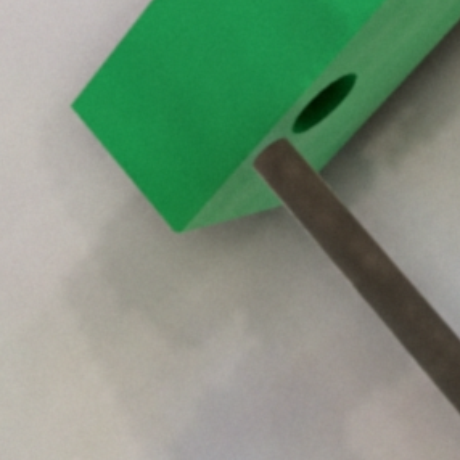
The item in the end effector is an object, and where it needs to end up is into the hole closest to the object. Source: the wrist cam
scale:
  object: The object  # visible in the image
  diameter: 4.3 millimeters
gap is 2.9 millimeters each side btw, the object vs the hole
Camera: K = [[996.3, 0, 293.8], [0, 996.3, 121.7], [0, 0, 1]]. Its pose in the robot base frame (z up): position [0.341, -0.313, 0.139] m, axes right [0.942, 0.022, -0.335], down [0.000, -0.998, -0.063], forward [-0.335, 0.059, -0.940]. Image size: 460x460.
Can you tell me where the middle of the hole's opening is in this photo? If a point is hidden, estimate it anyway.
(324, 103)

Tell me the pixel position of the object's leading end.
(270, 153)

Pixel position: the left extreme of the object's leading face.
(253, 168)

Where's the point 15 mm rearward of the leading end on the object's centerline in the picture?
(370, 270)

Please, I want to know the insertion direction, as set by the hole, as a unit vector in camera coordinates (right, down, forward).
[-0.65, -0.71, 0.28]

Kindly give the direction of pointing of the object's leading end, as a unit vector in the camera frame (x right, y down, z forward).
[-0.62, -0.71, 0.34]

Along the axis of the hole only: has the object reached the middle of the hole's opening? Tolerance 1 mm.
No

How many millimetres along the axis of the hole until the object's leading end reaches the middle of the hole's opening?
6.1 mm

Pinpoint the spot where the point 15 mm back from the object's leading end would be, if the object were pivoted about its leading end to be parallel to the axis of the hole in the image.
(374, 269)

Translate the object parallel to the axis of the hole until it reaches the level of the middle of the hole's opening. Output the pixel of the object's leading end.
(231, 109)

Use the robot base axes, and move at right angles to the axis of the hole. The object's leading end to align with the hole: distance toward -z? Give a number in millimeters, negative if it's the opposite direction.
22.6

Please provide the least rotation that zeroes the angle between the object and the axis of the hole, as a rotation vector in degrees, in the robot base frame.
[3, 3, 0]

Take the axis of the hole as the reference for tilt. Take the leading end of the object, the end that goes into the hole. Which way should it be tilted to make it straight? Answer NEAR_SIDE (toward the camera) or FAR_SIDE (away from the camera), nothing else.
NEAR_SIDE

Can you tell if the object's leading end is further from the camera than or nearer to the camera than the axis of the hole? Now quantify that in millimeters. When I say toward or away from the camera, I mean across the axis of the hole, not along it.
Nearer, 21.5 mm

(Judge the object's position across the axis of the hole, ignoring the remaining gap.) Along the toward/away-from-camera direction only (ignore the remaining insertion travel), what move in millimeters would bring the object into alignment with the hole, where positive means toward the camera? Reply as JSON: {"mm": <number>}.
{"mm": -21.5}

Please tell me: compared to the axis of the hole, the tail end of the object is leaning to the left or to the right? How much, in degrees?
Left, 1°

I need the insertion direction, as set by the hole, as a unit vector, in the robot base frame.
[-0.70, 0.71, 0.00]

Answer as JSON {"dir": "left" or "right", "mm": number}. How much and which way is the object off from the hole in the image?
{"dir": "left", "mm": 7.8}

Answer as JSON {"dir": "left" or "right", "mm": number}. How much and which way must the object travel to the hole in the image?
{"dir": "right", "mm": 7.8}

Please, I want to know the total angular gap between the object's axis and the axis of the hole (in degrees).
4°
